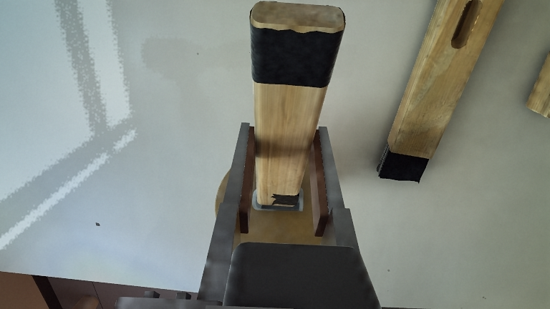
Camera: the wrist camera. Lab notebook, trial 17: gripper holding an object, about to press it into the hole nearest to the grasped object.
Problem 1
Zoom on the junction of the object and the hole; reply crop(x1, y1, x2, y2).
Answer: crop(180, 120, 330, 270)
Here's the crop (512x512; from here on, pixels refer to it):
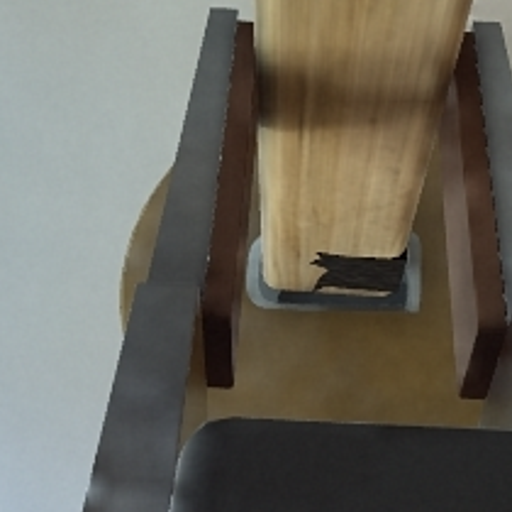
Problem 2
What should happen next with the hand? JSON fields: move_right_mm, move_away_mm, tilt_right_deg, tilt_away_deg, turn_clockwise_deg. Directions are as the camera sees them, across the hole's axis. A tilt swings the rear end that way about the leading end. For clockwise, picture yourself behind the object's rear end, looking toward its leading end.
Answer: {"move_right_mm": 0.6, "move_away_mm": 1.4, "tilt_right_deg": -7, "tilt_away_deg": 4, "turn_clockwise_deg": 0}
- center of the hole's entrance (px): [333, 269]
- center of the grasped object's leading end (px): [329, 270]
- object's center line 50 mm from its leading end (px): [343, 147]
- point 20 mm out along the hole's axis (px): [322, 224]
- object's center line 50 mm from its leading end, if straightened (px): [298, 138]
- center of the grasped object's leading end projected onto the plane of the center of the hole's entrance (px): [331, 276]
